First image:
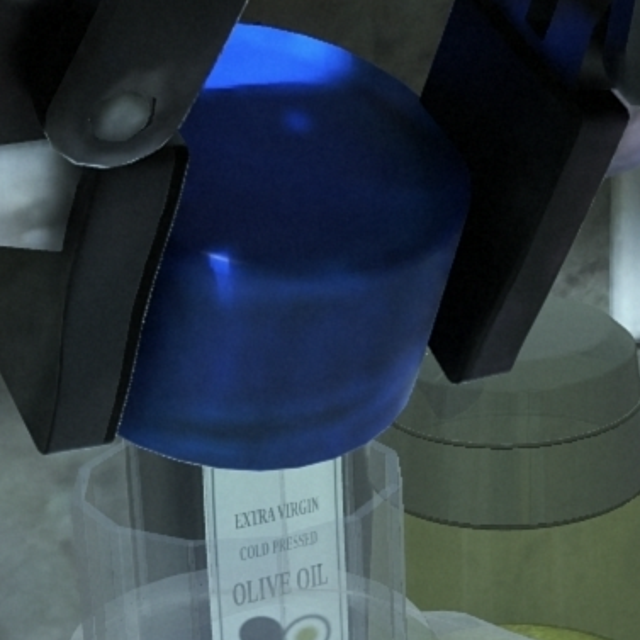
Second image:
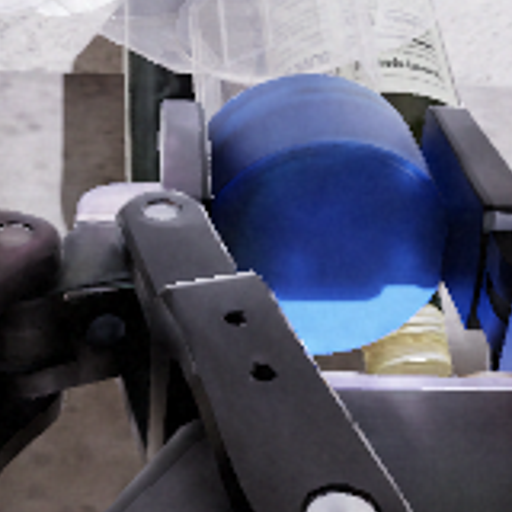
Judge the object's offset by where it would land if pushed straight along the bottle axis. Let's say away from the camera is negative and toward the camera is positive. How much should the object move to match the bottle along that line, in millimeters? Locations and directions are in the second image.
+0.6 mm

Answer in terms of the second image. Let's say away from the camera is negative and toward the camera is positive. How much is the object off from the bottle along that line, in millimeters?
-0.6 mm

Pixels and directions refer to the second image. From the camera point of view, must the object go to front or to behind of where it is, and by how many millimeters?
To front, 0.6 mm

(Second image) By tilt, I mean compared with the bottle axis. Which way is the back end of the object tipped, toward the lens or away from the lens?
Toward the lens

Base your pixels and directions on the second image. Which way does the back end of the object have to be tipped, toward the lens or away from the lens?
Away from the lens

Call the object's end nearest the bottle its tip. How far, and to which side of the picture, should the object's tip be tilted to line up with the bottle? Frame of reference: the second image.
3.3° to the right

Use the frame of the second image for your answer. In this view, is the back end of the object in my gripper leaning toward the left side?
No

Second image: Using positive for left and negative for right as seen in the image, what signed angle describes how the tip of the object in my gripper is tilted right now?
3.3°
